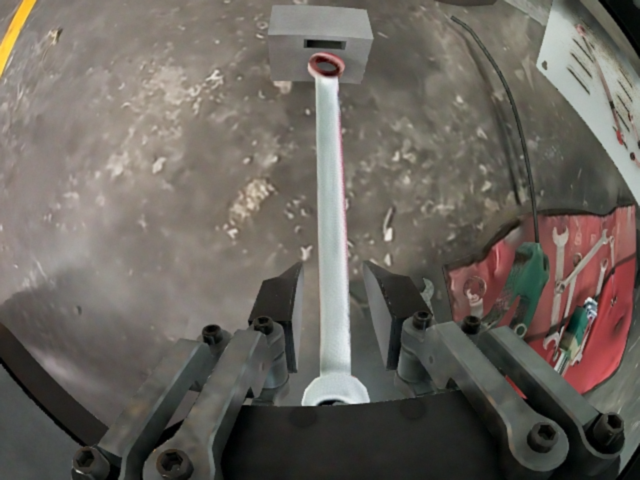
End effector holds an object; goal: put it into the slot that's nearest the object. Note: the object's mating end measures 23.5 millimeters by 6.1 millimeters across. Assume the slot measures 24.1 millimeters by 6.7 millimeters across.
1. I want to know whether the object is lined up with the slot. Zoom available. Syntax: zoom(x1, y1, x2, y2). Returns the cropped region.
zoom(230, 0, 380, 150)
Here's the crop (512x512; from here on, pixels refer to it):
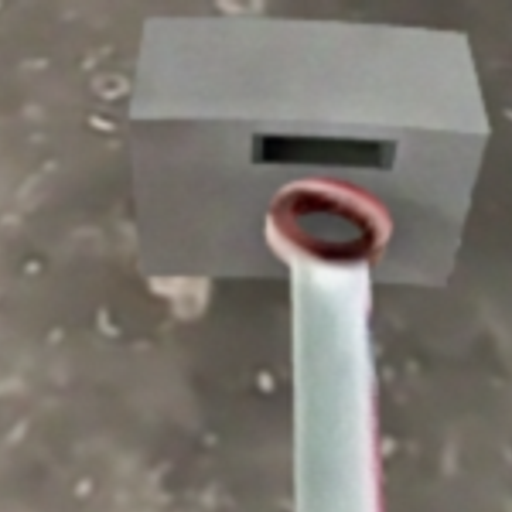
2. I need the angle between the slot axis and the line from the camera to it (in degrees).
37.6
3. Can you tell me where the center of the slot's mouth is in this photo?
x=323, y=151
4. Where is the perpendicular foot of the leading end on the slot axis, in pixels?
x=324, y=168
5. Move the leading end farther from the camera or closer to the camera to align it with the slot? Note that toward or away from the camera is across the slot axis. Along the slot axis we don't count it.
closer
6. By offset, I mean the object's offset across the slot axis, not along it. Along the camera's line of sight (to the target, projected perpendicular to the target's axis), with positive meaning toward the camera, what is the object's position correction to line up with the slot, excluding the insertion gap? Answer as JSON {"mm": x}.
{"mm": 5.8}
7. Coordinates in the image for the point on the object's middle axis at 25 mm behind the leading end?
x=330, y=273
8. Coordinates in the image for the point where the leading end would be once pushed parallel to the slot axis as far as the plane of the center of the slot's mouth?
x=325, y=172
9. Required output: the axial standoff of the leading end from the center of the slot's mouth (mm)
5.7
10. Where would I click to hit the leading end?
x=326, y=189
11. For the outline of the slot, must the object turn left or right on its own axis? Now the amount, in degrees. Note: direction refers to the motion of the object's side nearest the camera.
4.7° left
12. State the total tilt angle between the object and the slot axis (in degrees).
0.4
